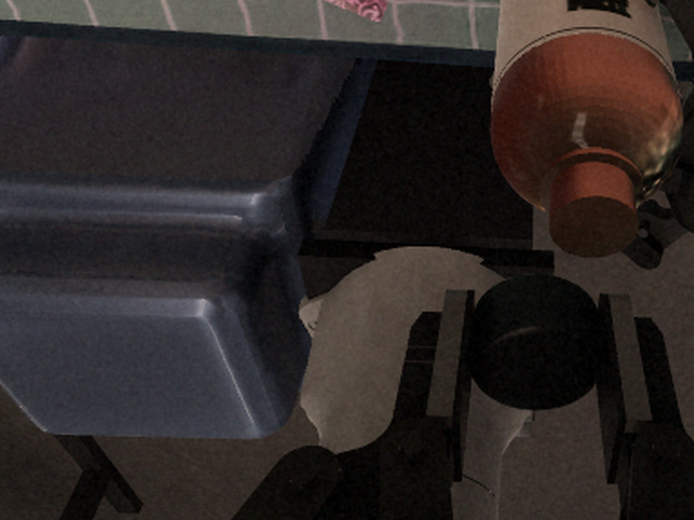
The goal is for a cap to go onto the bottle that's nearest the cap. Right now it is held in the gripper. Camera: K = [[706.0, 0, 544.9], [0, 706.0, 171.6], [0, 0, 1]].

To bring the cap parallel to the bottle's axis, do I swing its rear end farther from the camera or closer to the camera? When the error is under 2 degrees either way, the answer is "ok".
farther

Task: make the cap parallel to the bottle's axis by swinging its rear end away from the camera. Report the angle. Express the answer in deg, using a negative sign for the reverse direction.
6.8

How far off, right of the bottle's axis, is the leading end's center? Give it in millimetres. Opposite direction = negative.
-16

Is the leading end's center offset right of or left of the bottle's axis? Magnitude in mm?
left, 16 mm

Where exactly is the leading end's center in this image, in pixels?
(536,318)

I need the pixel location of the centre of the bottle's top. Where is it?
(594,228)

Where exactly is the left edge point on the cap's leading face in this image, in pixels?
(474,320)

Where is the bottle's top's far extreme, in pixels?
(593,258)

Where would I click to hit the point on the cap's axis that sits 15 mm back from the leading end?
(535,367)

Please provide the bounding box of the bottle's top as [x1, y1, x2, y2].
[549, 196, 638, 258]

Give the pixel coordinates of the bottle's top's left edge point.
(549,229)

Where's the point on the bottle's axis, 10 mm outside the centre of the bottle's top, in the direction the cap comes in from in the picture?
(596,255)

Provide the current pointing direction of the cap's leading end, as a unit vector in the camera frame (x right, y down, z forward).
[-0.01, -0.58, 0.82]

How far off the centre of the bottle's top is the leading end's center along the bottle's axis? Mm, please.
31 mm

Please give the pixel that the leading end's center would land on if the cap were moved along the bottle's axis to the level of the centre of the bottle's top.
(537,226)

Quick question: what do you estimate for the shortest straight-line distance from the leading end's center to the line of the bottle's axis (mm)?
16 mm
